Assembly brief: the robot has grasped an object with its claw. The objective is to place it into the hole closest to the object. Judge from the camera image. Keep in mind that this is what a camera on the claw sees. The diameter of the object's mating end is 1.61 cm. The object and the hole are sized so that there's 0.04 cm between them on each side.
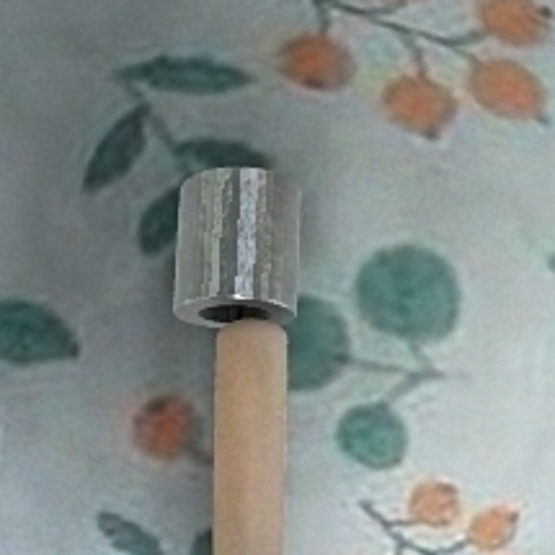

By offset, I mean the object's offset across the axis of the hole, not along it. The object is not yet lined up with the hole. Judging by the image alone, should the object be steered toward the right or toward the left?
Toward the left

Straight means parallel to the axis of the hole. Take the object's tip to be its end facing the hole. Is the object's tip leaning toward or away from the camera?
It's leaning away from the camera.

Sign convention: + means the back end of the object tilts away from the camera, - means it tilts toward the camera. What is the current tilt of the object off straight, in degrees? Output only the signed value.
-4

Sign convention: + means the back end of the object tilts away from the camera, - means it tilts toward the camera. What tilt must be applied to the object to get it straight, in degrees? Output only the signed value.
+4
